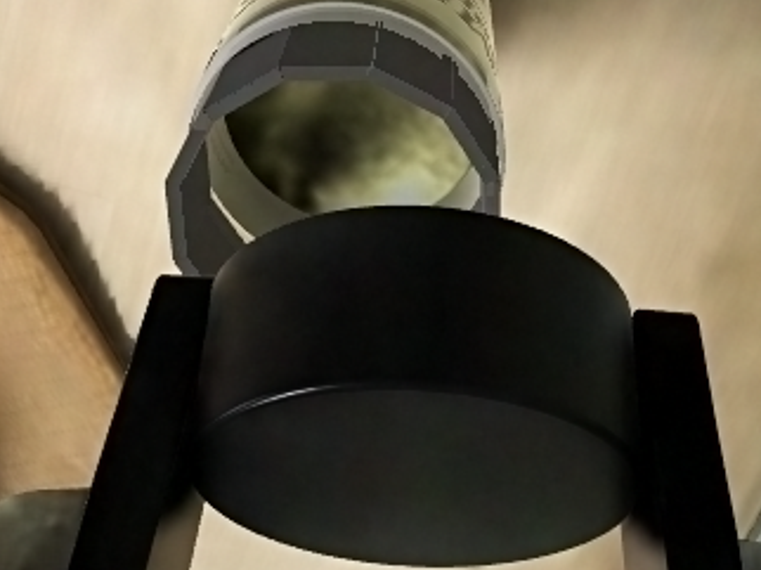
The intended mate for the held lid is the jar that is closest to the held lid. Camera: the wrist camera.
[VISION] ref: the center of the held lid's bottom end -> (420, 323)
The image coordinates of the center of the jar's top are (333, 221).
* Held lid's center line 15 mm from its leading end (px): (416, 446)
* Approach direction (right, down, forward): [0.04, -0.35, 0.94]
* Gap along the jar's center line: 15 mm
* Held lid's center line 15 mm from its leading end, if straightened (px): (416, 403)
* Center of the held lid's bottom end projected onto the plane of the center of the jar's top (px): (422, 257)
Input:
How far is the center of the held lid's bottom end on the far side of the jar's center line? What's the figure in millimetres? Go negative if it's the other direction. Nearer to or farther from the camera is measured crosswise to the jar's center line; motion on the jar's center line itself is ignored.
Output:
4
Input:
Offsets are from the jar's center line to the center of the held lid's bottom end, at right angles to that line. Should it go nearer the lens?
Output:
Yes
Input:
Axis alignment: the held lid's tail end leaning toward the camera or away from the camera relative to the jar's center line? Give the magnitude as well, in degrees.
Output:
27.2° away
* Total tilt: 27.3°
